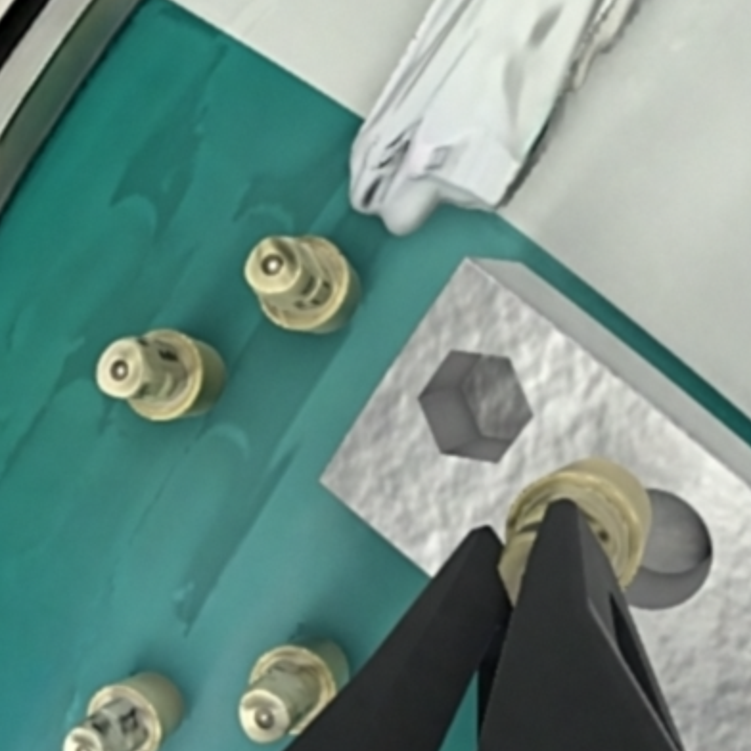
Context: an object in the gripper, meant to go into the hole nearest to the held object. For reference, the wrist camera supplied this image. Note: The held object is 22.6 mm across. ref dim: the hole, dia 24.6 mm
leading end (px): [596, 511]
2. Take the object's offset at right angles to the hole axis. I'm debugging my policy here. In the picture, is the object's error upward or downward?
Upward
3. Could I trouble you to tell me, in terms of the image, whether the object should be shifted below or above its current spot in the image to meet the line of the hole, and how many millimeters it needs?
Below, 9.5 mm
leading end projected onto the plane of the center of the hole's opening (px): [608, 499]
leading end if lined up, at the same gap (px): [640, 565]
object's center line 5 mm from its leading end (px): [591, 519]
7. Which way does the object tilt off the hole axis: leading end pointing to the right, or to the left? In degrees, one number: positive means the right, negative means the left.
-1
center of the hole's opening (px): [649, 550]
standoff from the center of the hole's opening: 1.00 cm
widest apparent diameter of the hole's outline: 128 px
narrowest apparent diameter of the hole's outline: 119 px
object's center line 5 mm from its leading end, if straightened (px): [590, 518]
